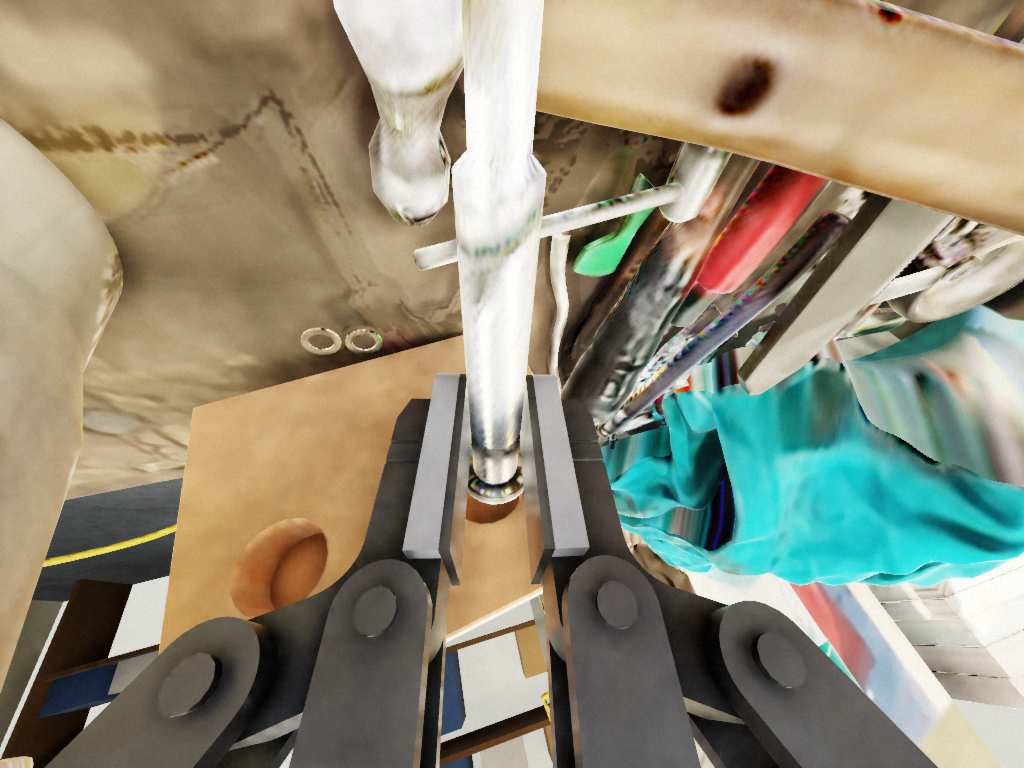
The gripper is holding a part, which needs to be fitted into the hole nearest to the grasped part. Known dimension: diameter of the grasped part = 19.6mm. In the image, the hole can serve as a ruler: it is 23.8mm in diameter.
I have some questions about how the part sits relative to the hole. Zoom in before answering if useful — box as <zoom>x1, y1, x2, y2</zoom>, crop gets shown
<zoom>320, 260, 680, 620</zoom>
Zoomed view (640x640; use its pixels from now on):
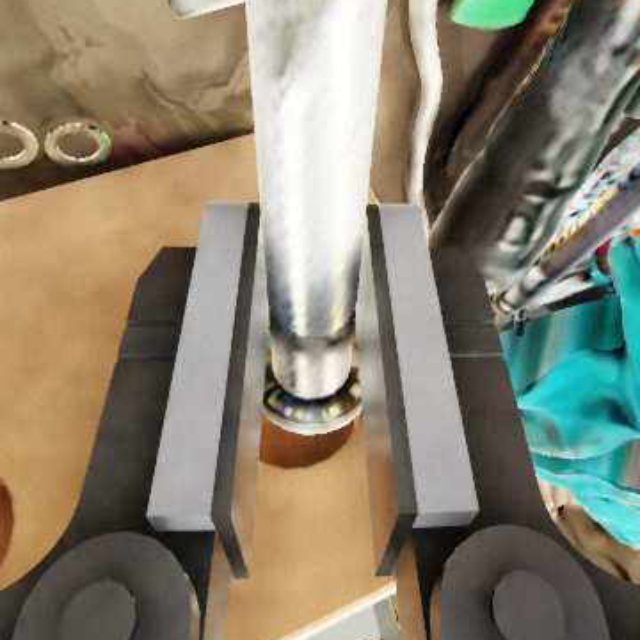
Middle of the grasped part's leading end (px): (311, 378)
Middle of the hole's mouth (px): (293, 397)
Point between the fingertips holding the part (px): (313, 290)
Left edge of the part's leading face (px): (249, 381)
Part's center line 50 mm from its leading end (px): (314, 126)
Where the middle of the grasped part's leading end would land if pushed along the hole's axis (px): (311, 399)

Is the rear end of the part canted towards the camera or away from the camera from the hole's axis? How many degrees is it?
Away, 8 degrees

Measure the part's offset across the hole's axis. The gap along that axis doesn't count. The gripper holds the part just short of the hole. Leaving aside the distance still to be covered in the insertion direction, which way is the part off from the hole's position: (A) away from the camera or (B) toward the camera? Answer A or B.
B

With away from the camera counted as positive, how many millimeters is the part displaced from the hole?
-0.7 mm

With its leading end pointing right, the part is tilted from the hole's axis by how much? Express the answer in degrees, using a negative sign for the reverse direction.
-1
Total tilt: 8 degrees
